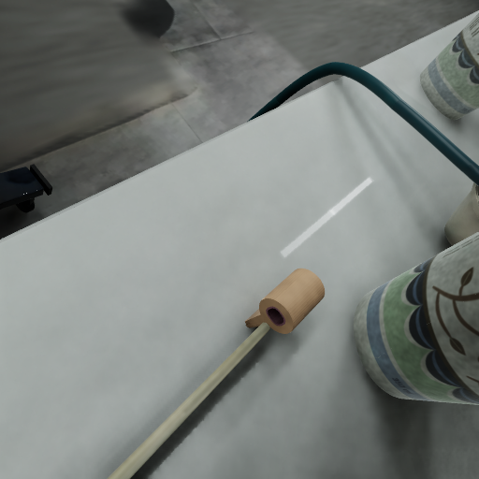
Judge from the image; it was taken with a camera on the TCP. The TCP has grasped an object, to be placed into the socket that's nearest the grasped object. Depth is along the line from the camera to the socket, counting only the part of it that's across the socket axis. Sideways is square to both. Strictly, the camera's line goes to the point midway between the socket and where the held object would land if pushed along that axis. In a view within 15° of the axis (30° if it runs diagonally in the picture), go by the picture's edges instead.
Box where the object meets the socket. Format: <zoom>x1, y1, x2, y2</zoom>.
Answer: <zoom>210, 280, 310, 380</zoom>
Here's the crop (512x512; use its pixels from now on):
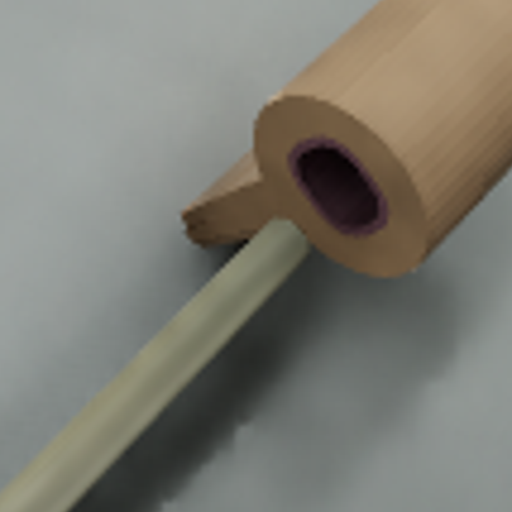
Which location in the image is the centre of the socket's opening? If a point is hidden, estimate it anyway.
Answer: x=338, y=187
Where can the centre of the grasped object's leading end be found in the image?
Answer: x=294, y=233
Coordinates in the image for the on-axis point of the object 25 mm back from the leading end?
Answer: x=86, y=447
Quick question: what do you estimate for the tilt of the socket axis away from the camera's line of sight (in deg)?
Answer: 55°
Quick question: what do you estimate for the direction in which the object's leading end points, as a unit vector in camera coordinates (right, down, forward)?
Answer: [0.65, -0.51, 0.57]
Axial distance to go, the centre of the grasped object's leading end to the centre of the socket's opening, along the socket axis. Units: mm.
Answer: 1.3 mm
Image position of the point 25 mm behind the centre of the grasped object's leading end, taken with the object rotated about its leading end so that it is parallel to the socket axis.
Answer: x=87, y=434
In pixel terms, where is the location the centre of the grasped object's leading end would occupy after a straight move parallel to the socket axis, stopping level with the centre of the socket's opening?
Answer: x=303, y=223
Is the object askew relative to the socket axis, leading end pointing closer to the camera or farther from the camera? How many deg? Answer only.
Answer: closer, 4°
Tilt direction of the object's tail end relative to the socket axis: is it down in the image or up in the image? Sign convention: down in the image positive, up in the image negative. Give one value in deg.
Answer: 1
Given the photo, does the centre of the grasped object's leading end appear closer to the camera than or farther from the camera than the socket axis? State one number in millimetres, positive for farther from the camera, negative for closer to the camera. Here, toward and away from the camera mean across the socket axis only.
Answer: 7.1
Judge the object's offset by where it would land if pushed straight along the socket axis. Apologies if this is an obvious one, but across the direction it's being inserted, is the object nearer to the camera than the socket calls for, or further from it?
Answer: further
